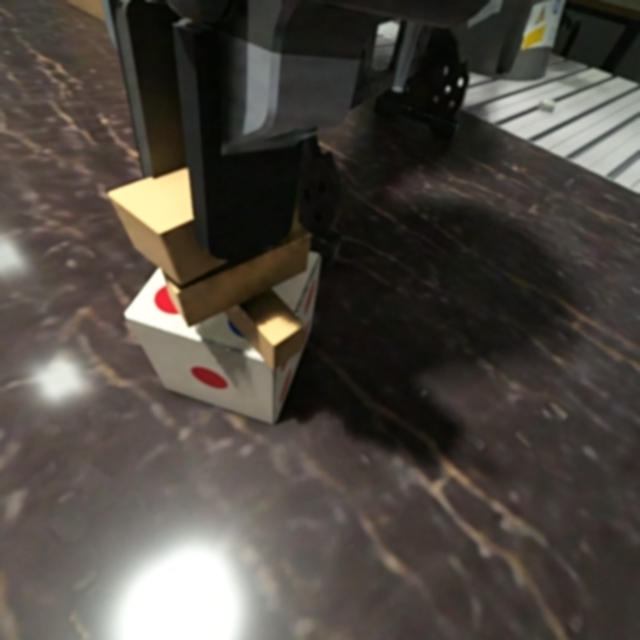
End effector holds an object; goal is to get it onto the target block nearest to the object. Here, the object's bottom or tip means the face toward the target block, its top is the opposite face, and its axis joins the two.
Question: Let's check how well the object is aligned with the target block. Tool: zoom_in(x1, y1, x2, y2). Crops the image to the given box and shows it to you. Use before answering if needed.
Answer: zoom_in(30, 70, 360, 400)
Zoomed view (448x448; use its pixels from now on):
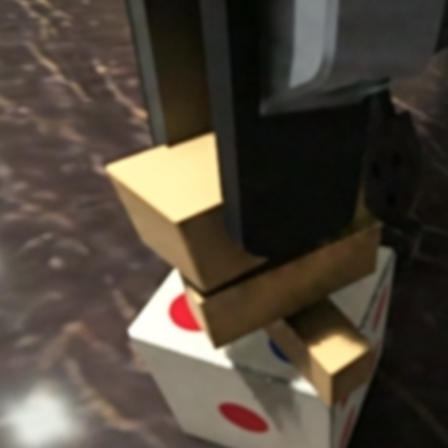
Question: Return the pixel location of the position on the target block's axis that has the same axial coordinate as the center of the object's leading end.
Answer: [282, 216]
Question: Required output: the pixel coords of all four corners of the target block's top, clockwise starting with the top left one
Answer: [167, 259], [349, 191], [385, 222], [199, 303]
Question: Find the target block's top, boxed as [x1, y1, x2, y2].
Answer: [167, 191, 385, 303]
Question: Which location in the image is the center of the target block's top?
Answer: [284, 239]
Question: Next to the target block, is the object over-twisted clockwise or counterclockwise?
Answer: counterclockwise
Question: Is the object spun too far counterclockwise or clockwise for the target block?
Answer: Counterclockwise
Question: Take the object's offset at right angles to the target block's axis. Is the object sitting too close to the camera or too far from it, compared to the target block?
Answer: Too close
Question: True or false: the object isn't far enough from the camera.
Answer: True
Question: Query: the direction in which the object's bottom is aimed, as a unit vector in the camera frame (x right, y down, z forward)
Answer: [-0.05, 0.59, 0.80]
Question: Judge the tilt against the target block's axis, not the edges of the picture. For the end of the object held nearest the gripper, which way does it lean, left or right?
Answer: left
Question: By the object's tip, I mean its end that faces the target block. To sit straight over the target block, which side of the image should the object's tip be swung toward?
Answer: Left
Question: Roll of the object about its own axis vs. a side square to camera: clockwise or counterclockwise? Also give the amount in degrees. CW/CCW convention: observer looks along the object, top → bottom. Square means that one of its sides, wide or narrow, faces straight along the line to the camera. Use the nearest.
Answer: 25° counterclockwise
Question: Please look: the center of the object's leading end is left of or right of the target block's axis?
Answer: left
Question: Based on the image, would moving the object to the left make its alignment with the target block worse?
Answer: Yes
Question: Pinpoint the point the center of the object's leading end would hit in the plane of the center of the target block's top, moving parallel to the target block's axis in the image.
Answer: [262, 247]
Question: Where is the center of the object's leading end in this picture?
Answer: [259, 224]
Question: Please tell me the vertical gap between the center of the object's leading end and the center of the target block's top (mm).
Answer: 5.8
